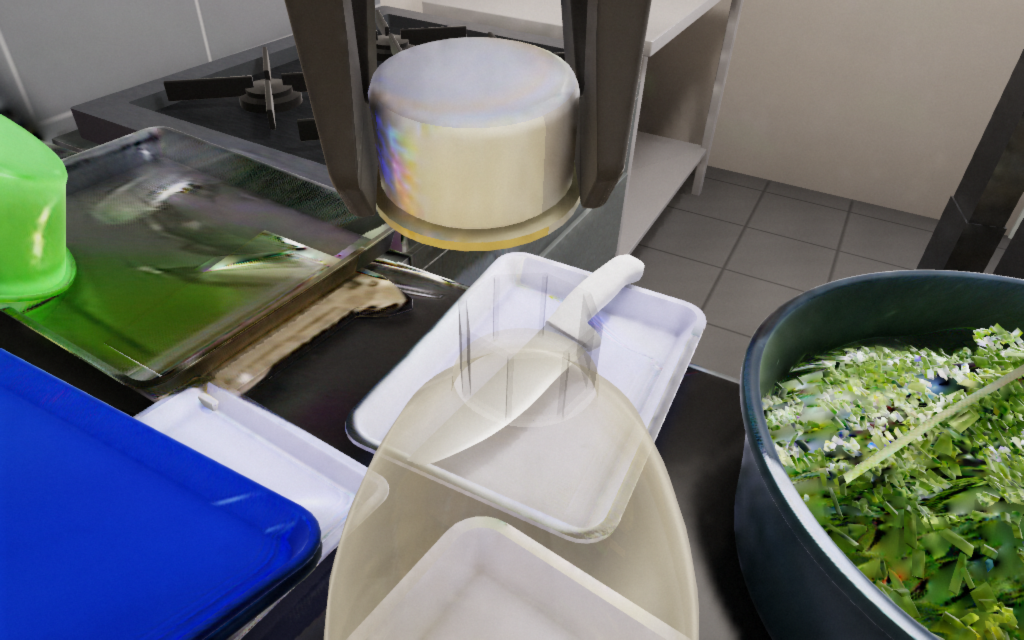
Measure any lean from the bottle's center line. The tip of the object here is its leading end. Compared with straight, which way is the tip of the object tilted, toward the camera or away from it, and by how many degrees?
Away from the camera, 6°
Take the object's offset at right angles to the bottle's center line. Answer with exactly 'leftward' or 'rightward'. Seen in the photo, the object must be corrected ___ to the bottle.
rightward
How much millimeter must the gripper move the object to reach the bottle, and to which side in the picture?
9 mm to the right
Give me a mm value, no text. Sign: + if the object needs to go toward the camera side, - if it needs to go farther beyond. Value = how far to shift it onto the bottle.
4
